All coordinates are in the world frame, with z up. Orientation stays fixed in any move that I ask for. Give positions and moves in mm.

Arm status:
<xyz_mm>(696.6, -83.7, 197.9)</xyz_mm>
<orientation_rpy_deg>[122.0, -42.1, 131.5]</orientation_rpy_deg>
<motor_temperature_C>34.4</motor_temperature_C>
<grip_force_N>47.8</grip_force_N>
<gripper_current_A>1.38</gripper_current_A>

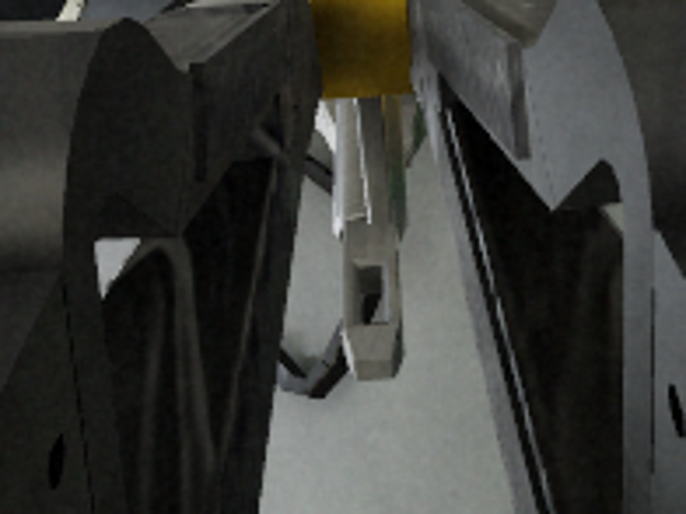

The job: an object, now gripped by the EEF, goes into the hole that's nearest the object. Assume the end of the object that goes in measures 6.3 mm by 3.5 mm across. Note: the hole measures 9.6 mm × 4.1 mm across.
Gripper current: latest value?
1.38 A

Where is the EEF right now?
(696.6, -83.7, 197.9)
